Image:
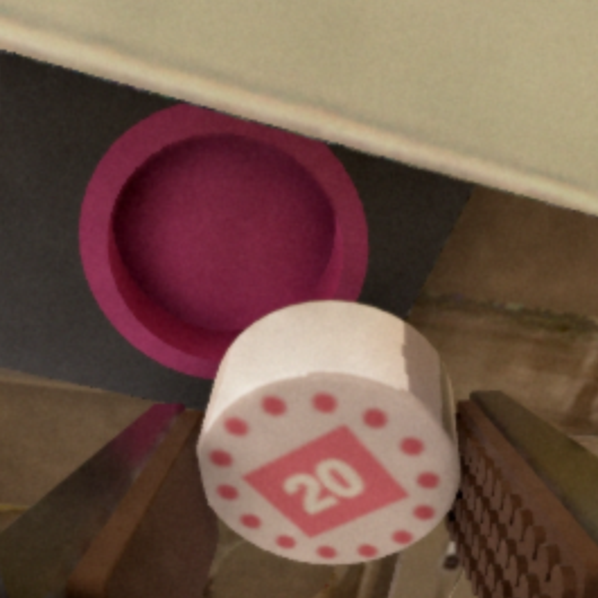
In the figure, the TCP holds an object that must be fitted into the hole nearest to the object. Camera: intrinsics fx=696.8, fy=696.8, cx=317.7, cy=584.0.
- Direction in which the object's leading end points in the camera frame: [0.07, -0.79, 0.61]
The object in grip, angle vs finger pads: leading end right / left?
Right
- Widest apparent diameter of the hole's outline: 239 px
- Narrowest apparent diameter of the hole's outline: 224 px
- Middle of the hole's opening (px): (228, 262)
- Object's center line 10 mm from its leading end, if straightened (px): (341, 457)
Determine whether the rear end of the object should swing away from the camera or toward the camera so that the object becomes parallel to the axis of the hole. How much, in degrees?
Away, 2.0 degrees
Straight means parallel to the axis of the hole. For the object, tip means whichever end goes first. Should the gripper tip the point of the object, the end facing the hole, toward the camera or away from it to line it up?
Toward the camera
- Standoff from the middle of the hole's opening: 25.8 mm
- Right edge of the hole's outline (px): (343, 248)
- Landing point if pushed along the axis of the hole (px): (314, 310)
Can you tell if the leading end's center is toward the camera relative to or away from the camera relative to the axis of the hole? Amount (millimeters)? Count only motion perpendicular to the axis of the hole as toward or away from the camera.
Away, 10.1 mm
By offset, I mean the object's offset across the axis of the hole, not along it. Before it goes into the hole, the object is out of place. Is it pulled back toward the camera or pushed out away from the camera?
Pushed out
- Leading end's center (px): (332, 410)
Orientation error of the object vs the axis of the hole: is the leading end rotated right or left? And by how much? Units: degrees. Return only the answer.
Right, 10.1 degrees
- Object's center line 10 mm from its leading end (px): (328, 456)
